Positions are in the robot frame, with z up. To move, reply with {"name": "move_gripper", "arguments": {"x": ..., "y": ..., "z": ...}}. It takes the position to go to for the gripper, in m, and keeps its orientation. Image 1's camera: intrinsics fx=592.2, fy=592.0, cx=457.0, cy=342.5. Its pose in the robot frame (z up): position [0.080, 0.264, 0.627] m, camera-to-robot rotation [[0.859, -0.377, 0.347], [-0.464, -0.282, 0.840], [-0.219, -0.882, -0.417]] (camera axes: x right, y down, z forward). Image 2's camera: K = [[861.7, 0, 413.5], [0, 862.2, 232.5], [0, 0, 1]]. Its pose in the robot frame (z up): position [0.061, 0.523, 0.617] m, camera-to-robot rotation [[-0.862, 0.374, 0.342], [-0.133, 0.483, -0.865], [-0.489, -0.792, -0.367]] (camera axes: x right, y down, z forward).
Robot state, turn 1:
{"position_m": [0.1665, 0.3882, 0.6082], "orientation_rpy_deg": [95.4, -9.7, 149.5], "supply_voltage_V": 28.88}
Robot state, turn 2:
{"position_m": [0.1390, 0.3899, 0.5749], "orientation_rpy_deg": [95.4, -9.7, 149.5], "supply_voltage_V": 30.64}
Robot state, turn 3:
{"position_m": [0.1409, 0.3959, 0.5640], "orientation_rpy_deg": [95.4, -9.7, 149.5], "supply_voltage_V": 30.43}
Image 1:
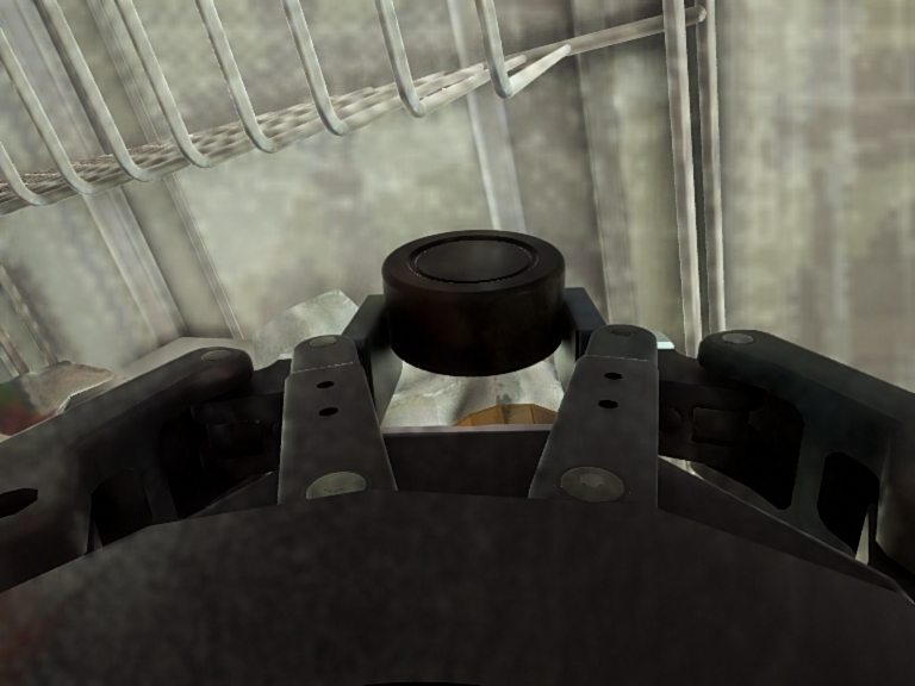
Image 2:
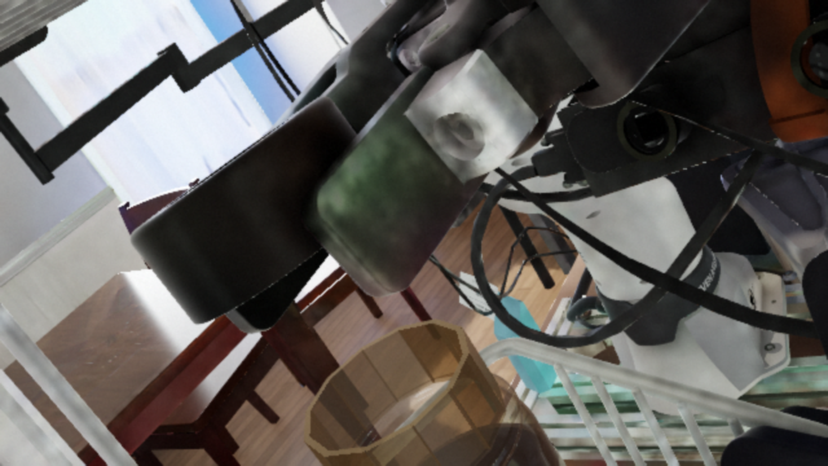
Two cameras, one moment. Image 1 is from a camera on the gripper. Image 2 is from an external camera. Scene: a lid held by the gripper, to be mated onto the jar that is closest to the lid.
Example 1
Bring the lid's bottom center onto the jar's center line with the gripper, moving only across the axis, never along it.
{"name": "move_gripper", "arguments": {"x": 0.1410, "y": 0.3959, "z": 0.5640}}
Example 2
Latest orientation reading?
[95.4, -9.7, 149.5]
